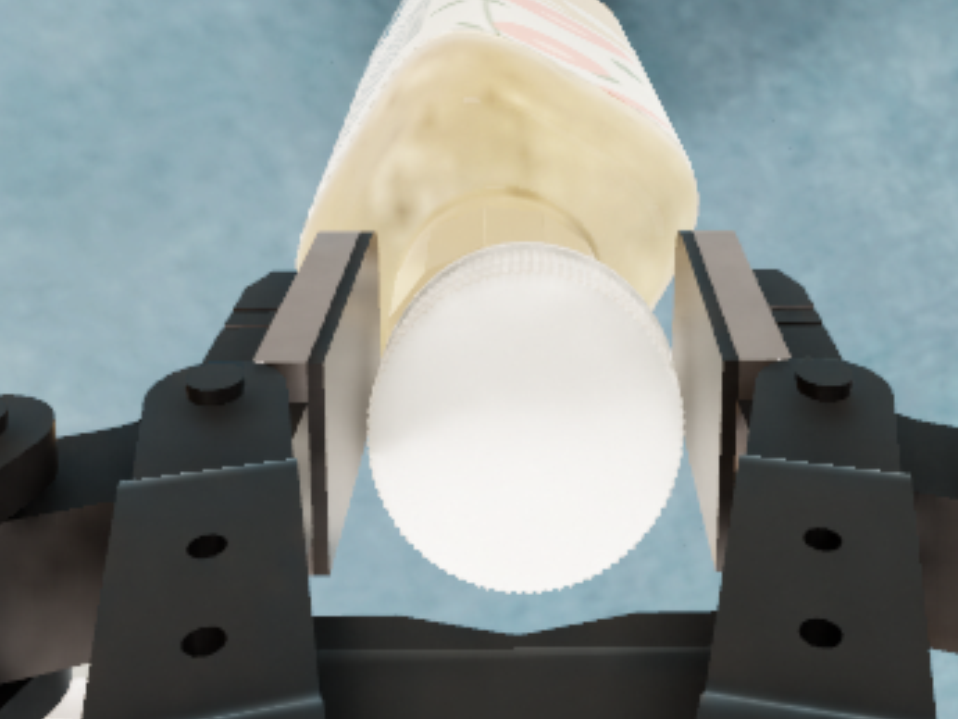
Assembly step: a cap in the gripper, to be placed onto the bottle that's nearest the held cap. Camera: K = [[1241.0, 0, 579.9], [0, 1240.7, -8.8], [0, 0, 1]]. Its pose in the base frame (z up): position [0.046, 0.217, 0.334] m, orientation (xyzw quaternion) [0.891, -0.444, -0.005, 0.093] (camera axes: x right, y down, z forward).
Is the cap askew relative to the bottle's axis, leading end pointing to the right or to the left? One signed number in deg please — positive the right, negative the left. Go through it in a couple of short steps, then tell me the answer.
Leading end at [527, 391]
10 mm back along its center line: [526, 410]
If it were straight, that would be at [529, 432]
The difference has a component of 2.1 px to the left
At about 8.35 px/mm, that's 2.1 / 8.35 = 0.3 mm
Its tail end leans asin(0.3 / 10) = 2° that way, so its leading end points to the right
So: +2
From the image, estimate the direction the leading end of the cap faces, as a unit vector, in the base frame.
[-0.19, -0.19, -0.96]
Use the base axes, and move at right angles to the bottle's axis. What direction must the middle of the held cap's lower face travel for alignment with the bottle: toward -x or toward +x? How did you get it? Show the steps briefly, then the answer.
Move to the right ≈ -3.0 mm, along [0.63, -0.77, 0.00]
Move further from the camera ≈ -0.2 mm, along [-0.77, -0.63, 0.00]
x: -3.0 × 0.63 + -0.2 × -0.77 = -1.7 mm
So: -x
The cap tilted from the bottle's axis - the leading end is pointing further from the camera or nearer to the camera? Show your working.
Leading end at [527, 391]
10 mm back along its center line: [526, 410]
If it were straight, that would be at [529, 432]
The difference has a component of 20.2 px nearer to the camera
At about 7.71 px/mm, that's 20.2 / 7.71 = 2.6 mm
Its tail end leans asin(2.6 / 10) = 15° that way, so its leading end points further from the camera
So: Further
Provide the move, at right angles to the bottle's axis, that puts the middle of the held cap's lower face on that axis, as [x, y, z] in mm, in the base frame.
[-1.8, 2.5, 0.0]
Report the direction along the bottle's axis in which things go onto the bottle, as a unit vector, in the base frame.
[0.00, 0.00, -1.00]
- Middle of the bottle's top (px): [502, 357]
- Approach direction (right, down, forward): [-0.07, -0.17, 0.98]
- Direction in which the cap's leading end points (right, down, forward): [-0.04, 0.09, 1.00]
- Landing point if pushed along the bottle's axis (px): [524, 357]
